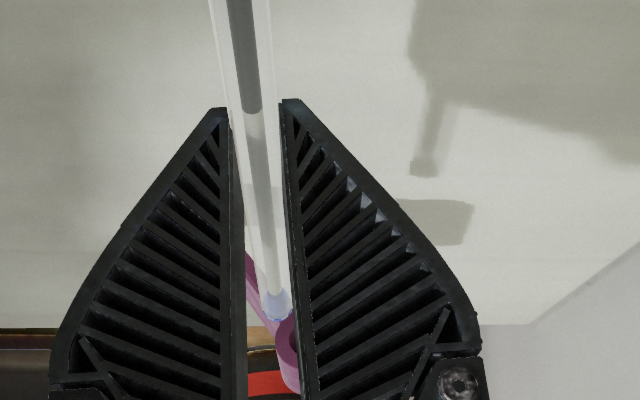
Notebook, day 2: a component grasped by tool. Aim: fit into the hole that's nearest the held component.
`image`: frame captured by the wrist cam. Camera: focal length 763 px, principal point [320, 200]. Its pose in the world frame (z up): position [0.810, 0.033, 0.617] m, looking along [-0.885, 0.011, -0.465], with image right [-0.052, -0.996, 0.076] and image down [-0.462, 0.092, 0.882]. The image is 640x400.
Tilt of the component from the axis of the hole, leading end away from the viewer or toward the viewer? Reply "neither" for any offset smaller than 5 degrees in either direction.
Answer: neither
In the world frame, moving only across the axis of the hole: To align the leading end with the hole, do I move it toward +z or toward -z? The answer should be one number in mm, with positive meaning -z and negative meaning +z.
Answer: -2.6
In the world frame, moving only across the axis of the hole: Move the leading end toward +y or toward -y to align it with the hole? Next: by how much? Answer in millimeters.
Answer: -y, 6.2 mm
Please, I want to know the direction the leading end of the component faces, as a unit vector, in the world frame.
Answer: [-1.00, 0.06, 0.02]
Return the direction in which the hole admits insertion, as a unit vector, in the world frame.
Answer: [-1.00, 0.04, 0.00]
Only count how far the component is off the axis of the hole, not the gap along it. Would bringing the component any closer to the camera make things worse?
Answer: No
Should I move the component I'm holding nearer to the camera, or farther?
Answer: I should move it nearer.
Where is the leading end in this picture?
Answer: [277, 308]
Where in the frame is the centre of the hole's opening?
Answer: [304, 339]
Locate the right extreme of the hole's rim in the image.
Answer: [321, 336]
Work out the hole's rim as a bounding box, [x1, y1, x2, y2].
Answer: [288, 323, 321, 355]
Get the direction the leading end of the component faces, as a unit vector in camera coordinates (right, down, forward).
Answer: [0.00, 0.48, 0.88]
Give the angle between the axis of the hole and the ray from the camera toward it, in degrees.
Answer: 17 degrees
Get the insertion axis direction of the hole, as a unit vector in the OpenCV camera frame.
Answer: [0.01, 0.46, 0.89]
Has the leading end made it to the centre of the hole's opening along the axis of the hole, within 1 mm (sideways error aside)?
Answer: No
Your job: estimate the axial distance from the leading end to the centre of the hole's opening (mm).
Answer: 18.7 mm
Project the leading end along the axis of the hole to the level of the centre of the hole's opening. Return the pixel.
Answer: [281, 331]
